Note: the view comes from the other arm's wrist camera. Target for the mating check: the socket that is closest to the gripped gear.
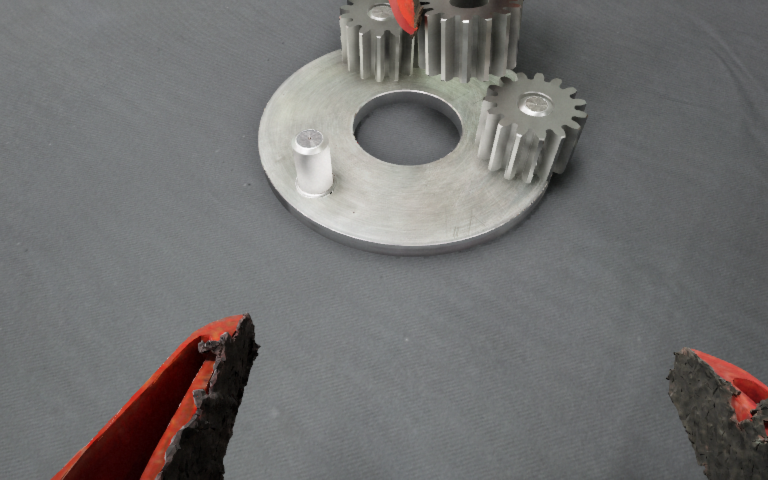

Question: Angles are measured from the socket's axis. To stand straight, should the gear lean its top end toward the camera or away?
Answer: toward

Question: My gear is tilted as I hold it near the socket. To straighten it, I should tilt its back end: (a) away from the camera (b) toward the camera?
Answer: b

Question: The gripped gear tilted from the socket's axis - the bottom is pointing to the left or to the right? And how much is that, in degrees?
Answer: right, 5.8 degrees

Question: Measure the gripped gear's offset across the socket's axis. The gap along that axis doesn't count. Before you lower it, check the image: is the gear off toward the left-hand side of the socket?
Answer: No

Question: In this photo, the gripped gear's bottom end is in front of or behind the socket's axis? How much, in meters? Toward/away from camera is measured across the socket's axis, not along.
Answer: behind, 0.0136 m

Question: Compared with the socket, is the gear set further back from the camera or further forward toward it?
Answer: Further back

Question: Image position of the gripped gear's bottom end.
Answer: (467, 61)

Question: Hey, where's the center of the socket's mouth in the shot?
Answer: (407, 125)

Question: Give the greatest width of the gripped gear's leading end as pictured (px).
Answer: 99 px

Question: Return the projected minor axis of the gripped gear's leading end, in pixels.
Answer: 42 px

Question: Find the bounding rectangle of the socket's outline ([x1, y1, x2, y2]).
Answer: [353, 90, 462, 164]

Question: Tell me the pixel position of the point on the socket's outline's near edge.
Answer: (401, 164)

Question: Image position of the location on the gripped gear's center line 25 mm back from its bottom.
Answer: (469, 1)

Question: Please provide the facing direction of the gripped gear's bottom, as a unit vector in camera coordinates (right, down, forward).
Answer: [0.07, 0.74, 0.67]

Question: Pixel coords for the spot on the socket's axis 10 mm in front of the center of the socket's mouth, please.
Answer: (408, 108)

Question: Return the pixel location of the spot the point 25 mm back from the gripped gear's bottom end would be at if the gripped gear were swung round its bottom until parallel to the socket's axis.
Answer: (475, 7)

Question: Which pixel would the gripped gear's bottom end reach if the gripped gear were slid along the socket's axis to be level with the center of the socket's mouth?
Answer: (459, 110)
